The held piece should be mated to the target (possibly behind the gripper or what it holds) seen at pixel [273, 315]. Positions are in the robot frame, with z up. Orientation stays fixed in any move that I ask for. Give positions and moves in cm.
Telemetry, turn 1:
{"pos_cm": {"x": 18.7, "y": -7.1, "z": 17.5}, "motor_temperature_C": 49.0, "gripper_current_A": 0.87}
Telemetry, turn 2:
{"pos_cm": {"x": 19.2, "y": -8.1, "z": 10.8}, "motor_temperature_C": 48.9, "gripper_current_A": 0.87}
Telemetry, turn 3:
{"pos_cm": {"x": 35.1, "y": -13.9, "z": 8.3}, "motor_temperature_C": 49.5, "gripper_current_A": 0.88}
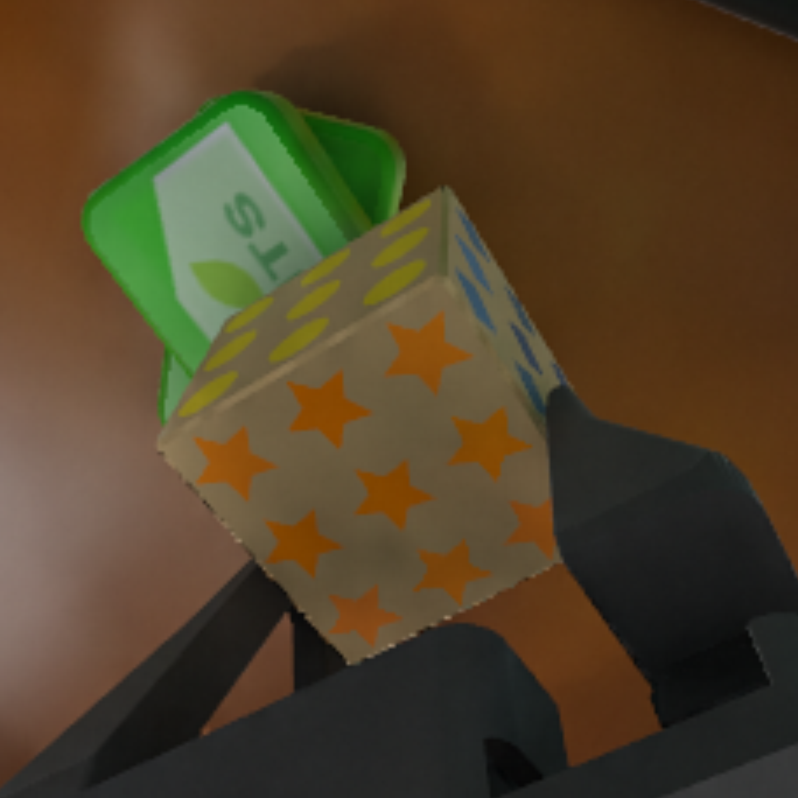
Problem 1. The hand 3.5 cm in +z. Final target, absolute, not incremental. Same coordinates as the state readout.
{"x": 35.1, "y": -13.9, "z": 11.8}
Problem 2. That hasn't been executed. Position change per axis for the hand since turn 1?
{"x": 16.4, "y": -6.8, "z": -9.2}
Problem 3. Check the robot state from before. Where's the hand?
{"x": 35.1, "y": -13.9, "z": 8.3}
